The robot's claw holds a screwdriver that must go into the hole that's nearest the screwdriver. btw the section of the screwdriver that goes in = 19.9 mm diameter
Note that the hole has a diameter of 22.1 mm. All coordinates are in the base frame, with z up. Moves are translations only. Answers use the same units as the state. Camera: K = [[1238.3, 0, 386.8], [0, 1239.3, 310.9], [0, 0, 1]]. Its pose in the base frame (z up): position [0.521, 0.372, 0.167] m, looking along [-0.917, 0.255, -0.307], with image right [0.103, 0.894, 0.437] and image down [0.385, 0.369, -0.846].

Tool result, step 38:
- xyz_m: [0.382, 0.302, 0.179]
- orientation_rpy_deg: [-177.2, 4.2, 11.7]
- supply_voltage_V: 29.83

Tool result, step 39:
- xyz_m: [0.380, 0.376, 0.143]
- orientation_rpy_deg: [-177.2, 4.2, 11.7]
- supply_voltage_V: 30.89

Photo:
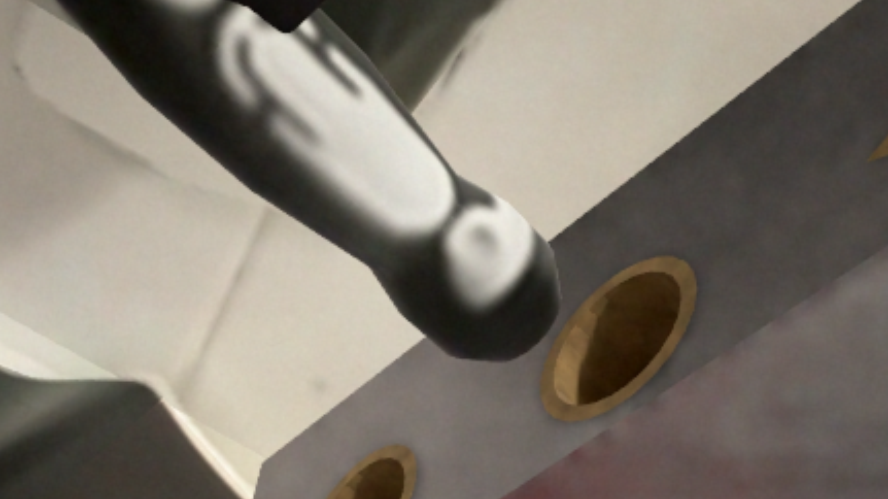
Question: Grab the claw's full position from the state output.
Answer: [0.380, 0.376, 0.143]
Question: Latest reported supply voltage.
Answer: 30.89 V
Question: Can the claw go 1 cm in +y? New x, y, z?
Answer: [0.380, 0.386, 0.143]
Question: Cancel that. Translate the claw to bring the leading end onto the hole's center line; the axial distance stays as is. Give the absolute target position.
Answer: [0.382, 0.378, 0.150]
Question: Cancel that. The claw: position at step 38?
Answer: [0.382, 0.302, 0.179]
